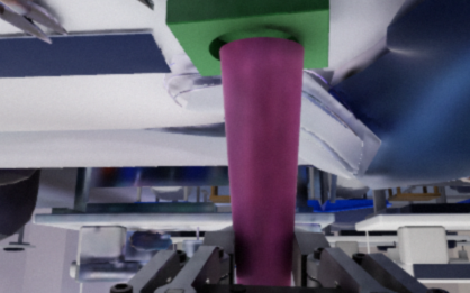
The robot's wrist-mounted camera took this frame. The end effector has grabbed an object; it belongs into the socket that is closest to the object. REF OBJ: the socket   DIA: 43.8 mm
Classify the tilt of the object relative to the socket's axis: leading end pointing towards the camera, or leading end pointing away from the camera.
Towards

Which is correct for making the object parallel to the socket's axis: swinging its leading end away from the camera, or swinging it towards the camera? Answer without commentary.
Away

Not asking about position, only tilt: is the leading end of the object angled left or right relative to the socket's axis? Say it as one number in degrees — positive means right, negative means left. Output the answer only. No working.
1

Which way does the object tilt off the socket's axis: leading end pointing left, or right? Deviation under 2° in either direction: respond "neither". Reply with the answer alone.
neither

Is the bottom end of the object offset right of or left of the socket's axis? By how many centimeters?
Right, 0.34 cm

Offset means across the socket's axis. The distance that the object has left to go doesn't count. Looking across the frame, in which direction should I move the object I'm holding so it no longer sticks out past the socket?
To the left.
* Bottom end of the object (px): (261, 51)
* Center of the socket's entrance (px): (254, 49)
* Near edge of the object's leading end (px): (261, 36)
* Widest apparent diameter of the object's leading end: 85 px
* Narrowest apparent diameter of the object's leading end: 27 px
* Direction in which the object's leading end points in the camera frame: [0.01, -0.98, 0.22]
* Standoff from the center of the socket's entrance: 0.28 cm
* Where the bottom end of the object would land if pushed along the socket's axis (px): (261, 45)
